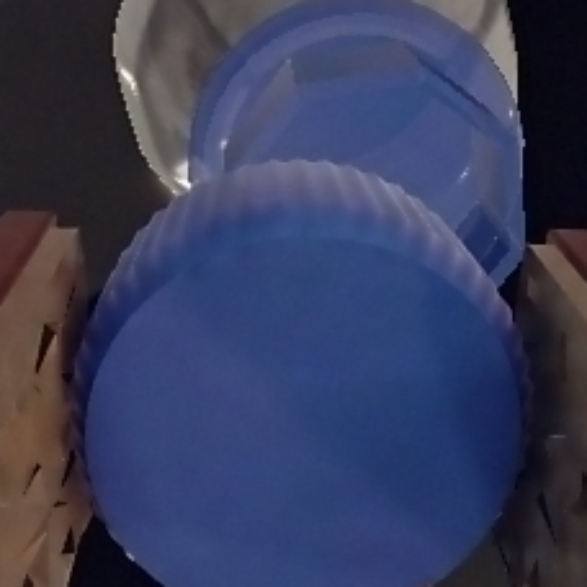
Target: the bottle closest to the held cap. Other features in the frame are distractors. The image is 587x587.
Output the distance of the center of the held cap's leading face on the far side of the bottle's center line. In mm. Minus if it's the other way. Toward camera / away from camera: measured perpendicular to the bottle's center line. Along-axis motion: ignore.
7.4

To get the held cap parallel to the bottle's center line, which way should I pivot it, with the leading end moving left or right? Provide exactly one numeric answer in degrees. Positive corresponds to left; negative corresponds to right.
-2

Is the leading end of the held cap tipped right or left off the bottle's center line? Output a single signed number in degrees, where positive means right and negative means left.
-2

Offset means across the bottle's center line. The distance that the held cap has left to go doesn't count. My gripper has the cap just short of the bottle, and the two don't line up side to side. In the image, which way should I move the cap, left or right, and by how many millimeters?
Right, 8.5 mm

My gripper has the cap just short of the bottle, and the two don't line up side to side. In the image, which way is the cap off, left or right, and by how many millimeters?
Left, 8.5 mm

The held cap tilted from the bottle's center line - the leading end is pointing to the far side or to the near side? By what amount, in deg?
far side, 6°

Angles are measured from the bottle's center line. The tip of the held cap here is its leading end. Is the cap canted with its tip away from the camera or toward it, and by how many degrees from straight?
Tip away from the camera, 6°
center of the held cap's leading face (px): (294,355)
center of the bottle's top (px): (379,219)
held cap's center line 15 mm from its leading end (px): (304,443)
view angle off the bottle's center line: 20°
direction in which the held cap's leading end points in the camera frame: [0.02, -0.27, 0.96]

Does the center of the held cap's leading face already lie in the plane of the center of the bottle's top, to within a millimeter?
no
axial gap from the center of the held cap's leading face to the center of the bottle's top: 5.5 mm
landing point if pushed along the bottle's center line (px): (291,325)
